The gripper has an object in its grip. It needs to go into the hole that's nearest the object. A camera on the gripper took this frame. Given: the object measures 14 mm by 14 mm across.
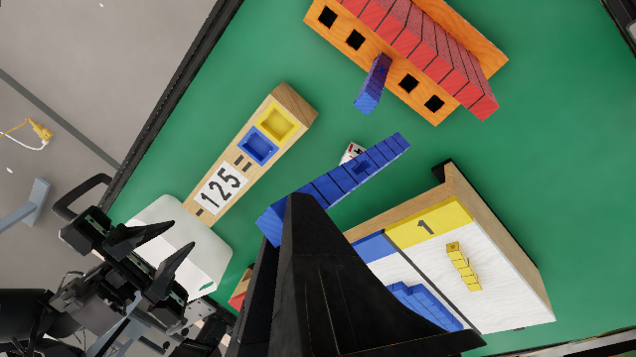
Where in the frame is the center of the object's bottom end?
(398, 144)

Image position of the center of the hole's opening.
(408, 83)

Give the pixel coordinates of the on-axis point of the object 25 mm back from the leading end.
(384, 153)

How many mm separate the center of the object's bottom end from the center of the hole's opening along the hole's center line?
Unclear at this size: about 125 to 163 mm. A closer look would help.

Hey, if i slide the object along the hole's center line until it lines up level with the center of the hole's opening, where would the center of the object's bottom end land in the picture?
(406, 85)

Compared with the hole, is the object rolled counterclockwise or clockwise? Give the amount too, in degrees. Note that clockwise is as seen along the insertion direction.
1° clockwise

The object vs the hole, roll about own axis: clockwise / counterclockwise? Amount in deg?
1° clockwise

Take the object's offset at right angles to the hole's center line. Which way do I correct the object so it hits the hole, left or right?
right

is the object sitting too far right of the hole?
no

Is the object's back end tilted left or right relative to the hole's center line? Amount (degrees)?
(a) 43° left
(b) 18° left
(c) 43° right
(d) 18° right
b

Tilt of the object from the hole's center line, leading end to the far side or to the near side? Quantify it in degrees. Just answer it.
12° to the far side

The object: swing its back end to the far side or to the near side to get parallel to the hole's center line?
far side

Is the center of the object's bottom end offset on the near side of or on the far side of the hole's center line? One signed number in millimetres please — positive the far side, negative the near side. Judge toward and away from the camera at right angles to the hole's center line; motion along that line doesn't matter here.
2.1

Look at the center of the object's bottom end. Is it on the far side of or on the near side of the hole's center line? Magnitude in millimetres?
2.1 mm to the far side
